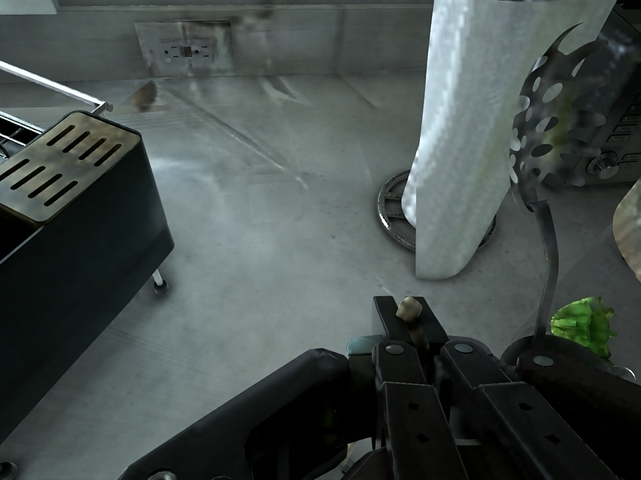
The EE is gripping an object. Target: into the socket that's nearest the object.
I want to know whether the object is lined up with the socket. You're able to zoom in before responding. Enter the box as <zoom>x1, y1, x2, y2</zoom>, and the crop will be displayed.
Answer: <zoom>300, 380, 400, 480</zoom>
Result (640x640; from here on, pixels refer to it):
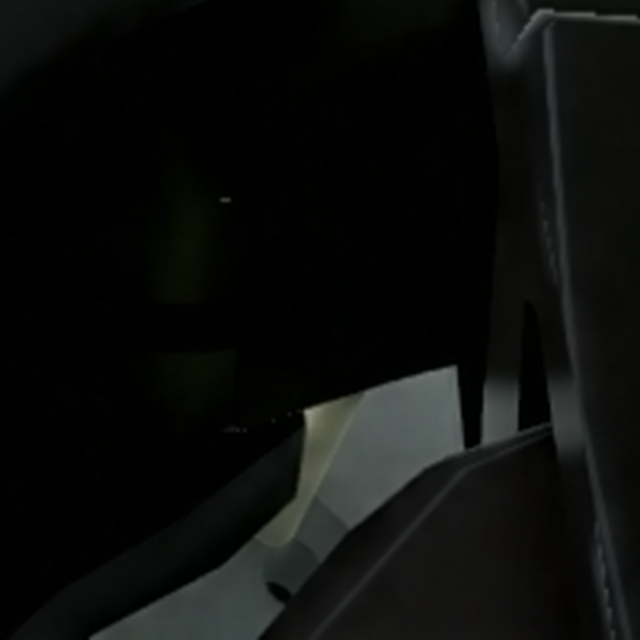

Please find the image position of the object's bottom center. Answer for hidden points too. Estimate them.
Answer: [272, 521]

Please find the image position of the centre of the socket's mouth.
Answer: [292, 572]

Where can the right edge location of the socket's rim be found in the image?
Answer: [321, 572]

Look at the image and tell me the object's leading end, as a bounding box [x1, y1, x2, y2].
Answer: [247, 494, 297, 549]

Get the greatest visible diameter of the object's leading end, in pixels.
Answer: 54

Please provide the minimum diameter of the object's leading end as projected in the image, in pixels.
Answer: 48

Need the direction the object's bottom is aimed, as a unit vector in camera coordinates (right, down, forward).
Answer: [-0.05, 0.60, 0.80]

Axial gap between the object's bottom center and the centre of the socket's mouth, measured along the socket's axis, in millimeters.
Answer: Hard to tell from nearly end-on: roughly 0 to 15 mm. A look from the side would help.

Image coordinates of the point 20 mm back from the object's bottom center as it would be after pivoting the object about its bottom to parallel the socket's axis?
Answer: [289, 484]

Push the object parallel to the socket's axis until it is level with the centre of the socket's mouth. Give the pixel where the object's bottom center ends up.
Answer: [267, 532]

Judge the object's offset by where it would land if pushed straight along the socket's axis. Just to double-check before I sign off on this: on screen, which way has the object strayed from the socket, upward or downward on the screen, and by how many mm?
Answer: Upward, 4.3 mm

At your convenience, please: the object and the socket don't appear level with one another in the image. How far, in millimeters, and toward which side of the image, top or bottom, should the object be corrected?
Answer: Toward the bottom, 4.3 mm

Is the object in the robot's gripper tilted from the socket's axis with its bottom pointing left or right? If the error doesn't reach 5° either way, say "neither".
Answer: neither

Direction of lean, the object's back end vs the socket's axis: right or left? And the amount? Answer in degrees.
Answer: 0°

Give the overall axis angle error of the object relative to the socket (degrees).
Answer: 0
